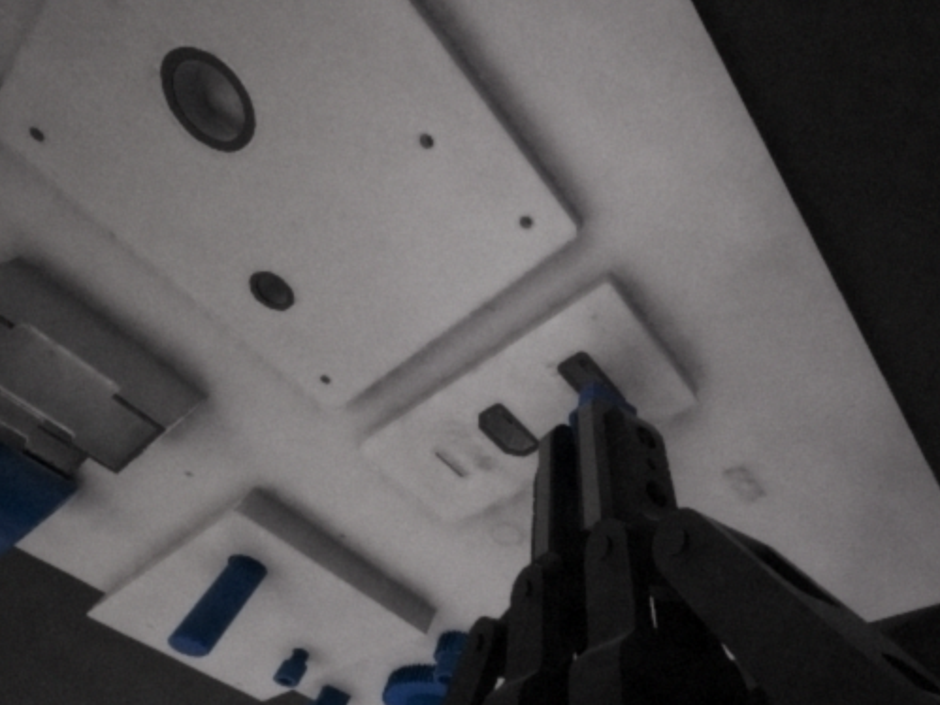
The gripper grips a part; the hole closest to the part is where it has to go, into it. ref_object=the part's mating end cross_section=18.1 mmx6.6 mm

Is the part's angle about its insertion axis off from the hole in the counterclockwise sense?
Yes.
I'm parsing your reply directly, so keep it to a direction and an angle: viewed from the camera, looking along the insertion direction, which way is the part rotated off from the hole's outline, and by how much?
counterclockwise 12°
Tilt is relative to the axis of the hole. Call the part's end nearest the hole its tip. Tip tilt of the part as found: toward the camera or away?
As found, the tip is tilted 7° toward the camera.
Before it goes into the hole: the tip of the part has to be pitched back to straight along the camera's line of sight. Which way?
Away from the lens
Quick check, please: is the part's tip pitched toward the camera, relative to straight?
Yes
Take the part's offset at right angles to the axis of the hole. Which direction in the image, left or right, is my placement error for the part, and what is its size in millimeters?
Right, 6.0 mm
